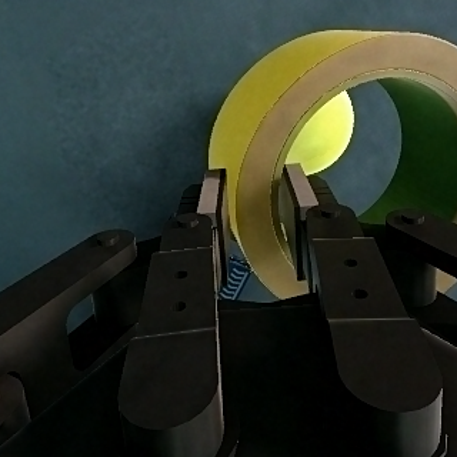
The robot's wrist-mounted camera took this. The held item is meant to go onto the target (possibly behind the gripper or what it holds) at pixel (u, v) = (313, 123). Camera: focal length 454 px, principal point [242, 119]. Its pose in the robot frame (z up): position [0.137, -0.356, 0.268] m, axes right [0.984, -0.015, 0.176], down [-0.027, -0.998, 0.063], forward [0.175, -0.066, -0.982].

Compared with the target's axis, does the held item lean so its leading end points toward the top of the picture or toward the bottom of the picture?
up
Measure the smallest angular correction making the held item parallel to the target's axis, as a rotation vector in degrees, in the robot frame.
[-8, -4, 0]
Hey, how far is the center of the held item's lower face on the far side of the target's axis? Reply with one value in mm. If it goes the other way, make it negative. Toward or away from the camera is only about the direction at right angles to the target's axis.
-2.8
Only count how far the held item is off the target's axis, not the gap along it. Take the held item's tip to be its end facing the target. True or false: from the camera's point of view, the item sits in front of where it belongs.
True
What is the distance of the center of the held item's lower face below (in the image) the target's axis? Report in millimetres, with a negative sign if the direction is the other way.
10.2
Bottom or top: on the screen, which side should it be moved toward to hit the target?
top
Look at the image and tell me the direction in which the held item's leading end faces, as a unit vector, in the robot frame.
[-0.06, 0.14, -0.99]
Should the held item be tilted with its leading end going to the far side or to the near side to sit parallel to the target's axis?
far side
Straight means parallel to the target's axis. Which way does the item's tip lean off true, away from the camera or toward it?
Toward
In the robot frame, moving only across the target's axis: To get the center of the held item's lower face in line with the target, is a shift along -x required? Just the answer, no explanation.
no
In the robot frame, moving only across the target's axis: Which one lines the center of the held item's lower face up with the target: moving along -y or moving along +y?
+y
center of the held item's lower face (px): [325, 149]
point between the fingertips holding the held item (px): [255, 201]
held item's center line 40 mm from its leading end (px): [371, 178]
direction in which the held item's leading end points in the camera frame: [-0.24, -0.20, 0.95]
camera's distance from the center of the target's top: 23.4 cm
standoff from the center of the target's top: 31.2 mm
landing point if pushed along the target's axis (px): [303, 141]
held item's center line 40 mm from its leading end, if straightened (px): [365, 163]
